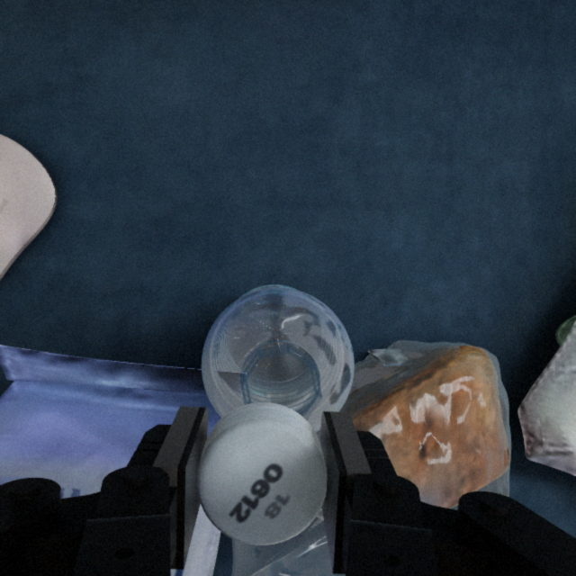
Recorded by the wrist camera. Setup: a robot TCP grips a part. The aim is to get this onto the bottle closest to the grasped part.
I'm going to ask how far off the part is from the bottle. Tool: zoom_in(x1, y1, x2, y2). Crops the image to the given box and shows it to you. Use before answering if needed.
zoom_in(110, 316, 370, 576)
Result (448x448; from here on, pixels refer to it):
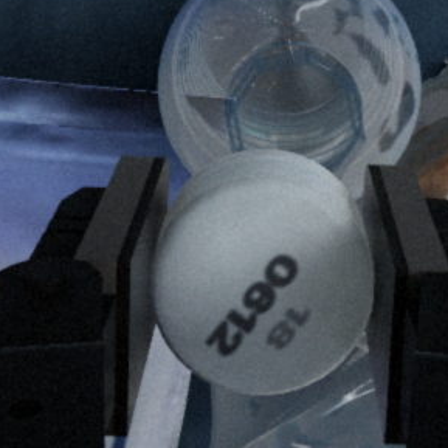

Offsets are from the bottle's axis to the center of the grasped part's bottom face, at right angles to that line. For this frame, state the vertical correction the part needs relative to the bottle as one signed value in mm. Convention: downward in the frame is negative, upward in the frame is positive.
+13 mm

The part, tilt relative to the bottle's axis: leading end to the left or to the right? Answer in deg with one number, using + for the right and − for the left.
0

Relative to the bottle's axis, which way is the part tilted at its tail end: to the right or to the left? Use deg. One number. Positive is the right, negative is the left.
0

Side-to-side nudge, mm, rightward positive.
5 mm

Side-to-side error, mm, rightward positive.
-5 mm

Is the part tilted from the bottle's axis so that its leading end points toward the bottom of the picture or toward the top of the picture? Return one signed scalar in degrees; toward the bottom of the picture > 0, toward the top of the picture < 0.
-3

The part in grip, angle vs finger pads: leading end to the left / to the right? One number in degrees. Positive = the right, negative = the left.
0

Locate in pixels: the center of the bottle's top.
[295, 126]

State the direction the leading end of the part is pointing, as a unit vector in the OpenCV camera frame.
[-0.03, -0.08, 1.00]

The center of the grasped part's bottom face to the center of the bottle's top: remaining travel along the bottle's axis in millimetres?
Unclear when looking along the axis: about 9 to 28 mm. A side view would settle it.

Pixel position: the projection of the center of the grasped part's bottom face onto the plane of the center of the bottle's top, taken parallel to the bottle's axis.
[264, 198]
